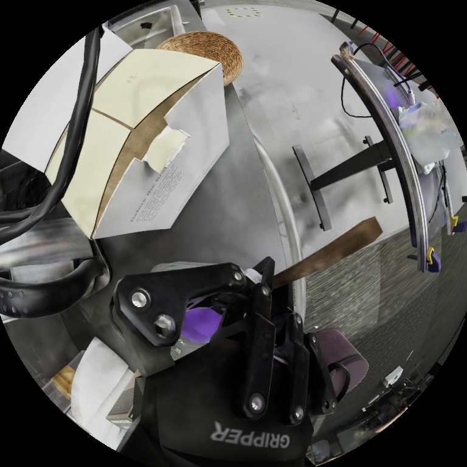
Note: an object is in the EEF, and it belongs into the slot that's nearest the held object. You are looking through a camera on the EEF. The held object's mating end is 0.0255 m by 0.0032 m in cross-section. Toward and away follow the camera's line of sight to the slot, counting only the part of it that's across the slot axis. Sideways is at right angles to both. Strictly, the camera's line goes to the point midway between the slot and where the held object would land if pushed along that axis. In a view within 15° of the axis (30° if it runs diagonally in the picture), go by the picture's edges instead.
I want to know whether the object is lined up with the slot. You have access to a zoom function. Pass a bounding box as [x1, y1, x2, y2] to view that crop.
[160, 260, 260, 360]
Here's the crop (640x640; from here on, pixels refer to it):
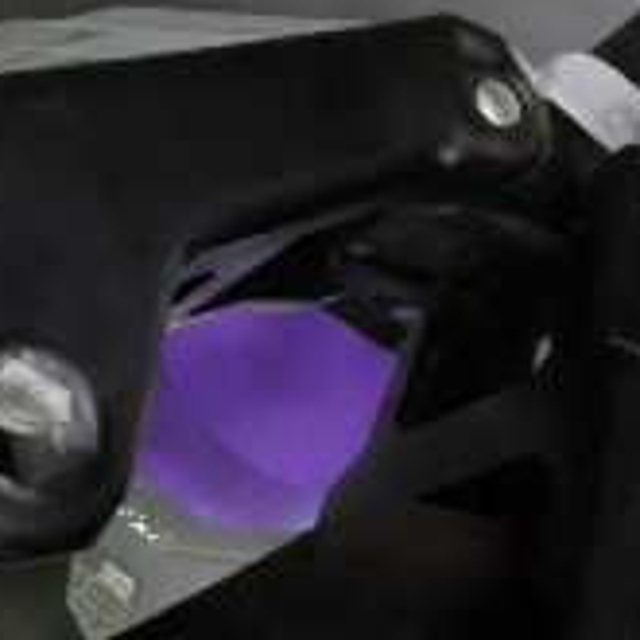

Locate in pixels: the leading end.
(365, 287)

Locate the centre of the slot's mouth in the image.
(339, 300)

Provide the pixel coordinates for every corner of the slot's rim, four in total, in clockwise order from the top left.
(278, 240), (415, 329), (401, 358), (261, 268)

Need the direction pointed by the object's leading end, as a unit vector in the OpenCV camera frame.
[-0.59, 0.50, 0.64]

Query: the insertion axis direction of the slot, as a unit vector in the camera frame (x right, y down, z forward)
[-0.49, 0.66, 0.58]

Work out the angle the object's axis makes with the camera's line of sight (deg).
33

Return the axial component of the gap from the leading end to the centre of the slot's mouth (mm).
3

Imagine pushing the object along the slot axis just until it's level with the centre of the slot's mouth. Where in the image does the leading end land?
(359, 293)

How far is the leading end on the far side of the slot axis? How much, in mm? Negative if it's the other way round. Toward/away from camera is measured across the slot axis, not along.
+4

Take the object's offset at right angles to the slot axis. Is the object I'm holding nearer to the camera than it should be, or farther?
It's farther than it should be.

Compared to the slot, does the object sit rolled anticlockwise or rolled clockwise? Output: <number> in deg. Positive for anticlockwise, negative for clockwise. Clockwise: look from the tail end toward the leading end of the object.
-10

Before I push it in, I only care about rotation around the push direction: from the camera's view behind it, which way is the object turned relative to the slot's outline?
Clockwise

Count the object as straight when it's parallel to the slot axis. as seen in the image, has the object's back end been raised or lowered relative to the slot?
it's been lowered.

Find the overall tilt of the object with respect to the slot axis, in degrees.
11

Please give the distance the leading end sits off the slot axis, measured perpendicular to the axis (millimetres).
4
